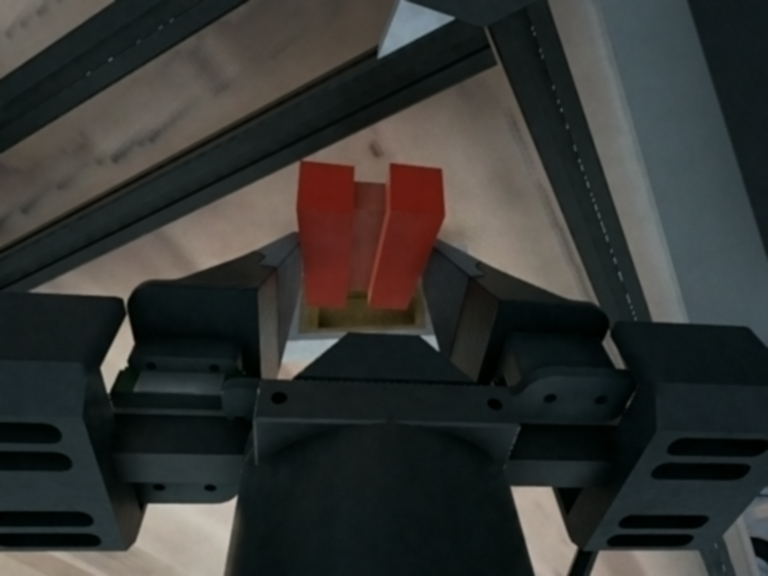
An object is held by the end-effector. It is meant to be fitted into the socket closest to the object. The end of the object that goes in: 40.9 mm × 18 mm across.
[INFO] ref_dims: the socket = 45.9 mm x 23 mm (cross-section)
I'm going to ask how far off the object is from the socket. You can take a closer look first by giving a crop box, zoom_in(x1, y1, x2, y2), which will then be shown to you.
zoom_in(240, 140, 470, 370)
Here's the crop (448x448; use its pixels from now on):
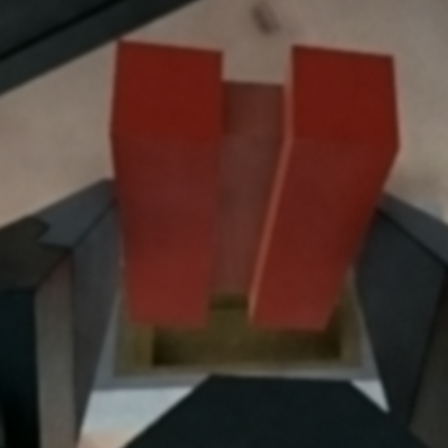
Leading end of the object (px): (227, 289)
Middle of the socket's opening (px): (237, 316)
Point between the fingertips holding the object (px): (238, 195)
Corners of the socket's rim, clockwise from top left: (139, 276), (337, 267), (341, 359), (133, 367)
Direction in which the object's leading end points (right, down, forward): [-0.11, 0.46, 0.88]
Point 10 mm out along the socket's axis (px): (231, 295)
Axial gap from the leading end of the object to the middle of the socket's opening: 0.0172 m
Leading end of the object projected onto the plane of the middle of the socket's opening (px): (237, 325)

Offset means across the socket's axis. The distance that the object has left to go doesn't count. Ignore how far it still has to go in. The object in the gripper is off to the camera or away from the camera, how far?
To the camera, 2.3 mm.

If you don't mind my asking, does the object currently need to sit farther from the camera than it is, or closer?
farther

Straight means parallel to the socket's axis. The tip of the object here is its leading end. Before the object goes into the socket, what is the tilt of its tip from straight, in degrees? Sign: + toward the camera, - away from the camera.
-3°

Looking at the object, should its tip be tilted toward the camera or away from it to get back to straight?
toward

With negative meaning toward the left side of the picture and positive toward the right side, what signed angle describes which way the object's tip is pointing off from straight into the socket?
-11°

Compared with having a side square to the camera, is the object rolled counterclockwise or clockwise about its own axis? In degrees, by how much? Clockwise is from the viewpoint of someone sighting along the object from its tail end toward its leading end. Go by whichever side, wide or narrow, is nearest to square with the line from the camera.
Counterclockwise, 7°
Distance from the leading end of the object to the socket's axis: 0.0023 m
